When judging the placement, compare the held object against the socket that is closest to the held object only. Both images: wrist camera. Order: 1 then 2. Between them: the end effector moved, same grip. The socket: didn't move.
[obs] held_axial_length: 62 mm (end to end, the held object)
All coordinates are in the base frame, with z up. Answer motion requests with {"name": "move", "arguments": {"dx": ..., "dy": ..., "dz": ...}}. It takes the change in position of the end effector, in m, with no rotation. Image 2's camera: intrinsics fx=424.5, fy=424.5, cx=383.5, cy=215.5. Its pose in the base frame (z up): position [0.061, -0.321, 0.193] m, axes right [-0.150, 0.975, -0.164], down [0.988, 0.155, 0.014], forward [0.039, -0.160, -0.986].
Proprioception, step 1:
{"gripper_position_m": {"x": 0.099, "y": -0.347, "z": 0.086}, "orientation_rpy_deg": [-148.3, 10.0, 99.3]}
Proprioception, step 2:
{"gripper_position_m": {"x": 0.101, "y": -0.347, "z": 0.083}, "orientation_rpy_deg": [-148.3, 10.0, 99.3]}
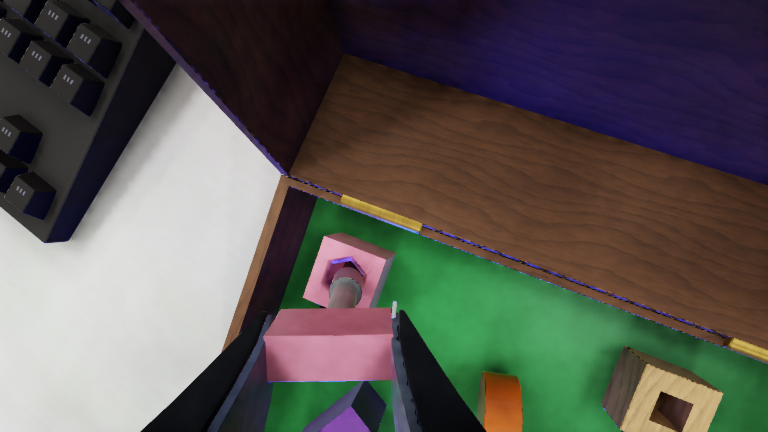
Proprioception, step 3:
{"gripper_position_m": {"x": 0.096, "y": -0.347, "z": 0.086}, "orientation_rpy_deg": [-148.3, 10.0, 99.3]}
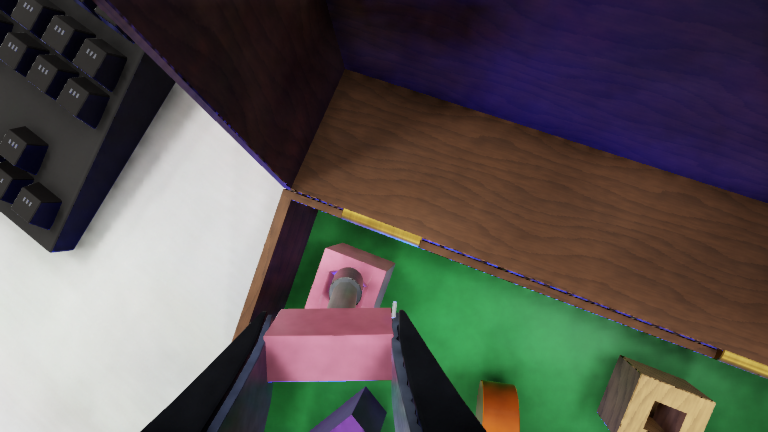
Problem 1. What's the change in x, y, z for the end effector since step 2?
{"x": -0.005, "y": 0.000, "z": 0.003}
